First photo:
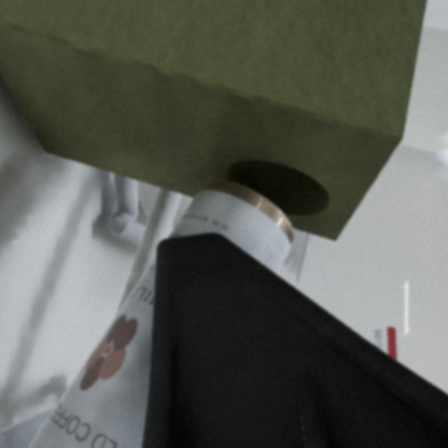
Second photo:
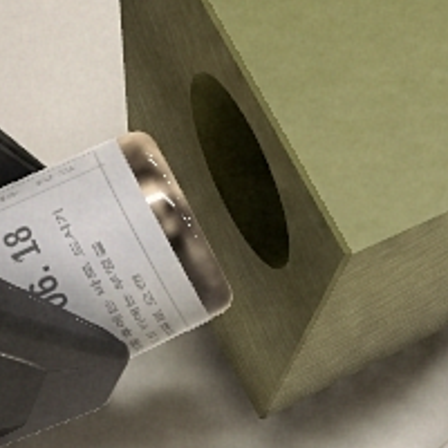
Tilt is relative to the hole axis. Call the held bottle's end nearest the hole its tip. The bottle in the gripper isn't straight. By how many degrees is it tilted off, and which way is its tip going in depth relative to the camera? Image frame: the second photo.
11°, tip toward the camera
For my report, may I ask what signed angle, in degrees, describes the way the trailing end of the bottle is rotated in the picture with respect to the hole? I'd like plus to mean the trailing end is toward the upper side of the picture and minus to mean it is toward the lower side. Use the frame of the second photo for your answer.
-3°
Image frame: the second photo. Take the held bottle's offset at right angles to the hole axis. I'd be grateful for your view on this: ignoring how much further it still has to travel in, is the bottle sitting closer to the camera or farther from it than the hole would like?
farther
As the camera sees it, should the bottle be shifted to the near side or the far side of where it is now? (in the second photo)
the near side
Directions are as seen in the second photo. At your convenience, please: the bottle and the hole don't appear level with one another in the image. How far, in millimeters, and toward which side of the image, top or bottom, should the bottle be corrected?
Toward the top, 2.7 mm
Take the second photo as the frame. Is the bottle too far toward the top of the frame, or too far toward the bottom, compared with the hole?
Too far toward the bottom
